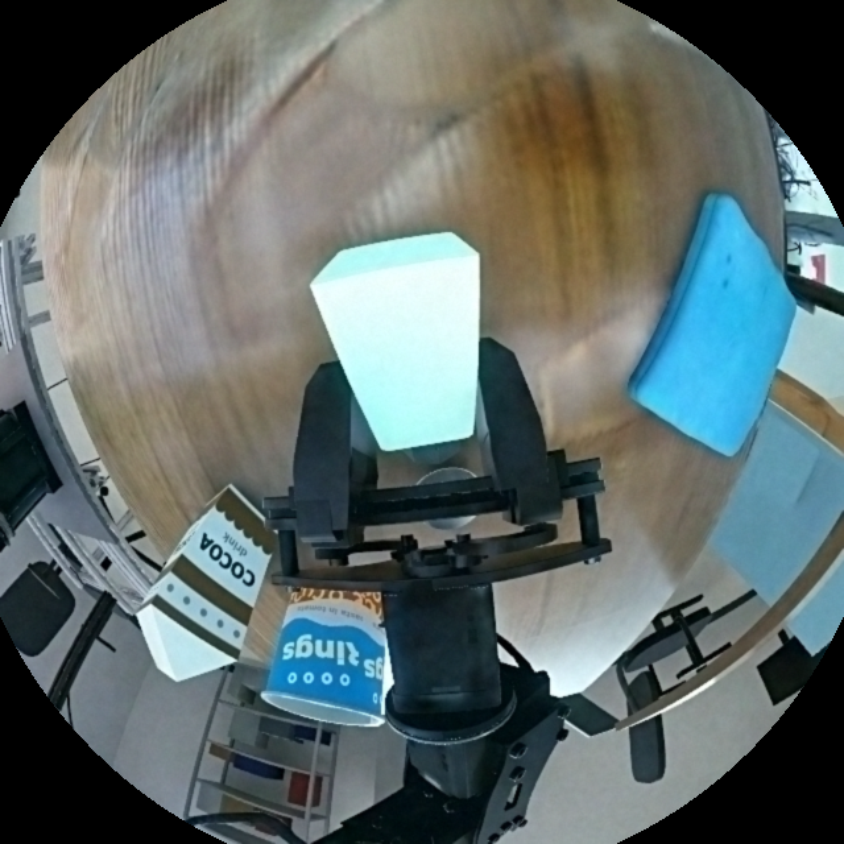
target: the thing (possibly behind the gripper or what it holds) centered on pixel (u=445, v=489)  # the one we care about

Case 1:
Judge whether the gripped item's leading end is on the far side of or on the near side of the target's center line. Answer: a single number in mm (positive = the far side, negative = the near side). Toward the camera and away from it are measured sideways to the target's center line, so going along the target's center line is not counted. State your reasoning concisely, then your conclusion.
Leading end at (431, 441), target at (445, 489)
Gap along the axis ≈ 20.9 mm
Pushed straight in, it lands at (443, 483)
Its miss has a component of 6.6 px to the far side
Scale that way ≈ 1.68 px/mm
Offset = 6.6 / 1.68 = 3.9 mm
=> 3.9

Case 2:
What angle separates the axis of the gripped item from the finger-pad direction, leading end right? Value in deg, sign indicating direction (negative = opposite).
0

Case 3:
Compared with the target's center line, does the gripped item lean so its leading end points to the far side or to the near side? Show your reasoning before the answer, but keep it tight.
If it were straight, the gripped item would be seen about 56° from end-on
It's seen about 45° from end-on
Its back end leans 56 - 45 = 11° to the near side, so its leading end points to the far side
=> Far side

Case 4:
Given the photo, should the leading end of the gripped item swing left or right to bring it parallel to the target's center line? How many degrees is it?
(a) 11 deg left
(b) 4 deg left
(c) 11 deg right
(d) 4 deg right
d
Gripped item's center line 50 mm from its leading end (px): (409, 312)
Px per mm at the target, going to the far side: 1.7
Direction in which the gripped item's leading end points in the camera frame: [0.14, 0.74, 0.66]
